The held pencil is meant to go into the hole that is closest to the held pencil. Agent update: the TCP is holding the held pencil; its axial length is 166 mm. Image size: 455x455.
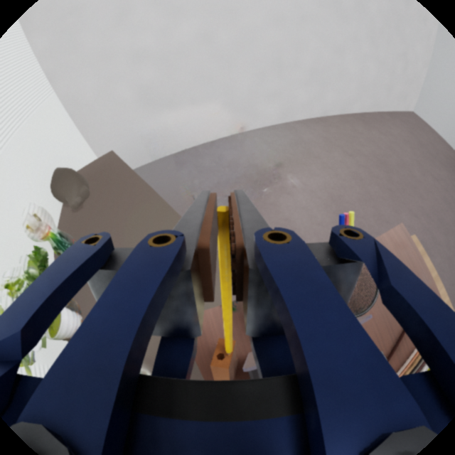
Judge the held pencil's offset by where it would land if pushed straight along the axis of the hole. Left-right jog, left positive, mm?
9.0 mm
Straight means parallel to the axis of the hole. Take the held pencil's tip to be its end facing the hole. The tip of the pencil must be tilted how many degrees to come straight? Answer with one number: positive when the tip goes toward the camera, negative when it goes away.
+4°
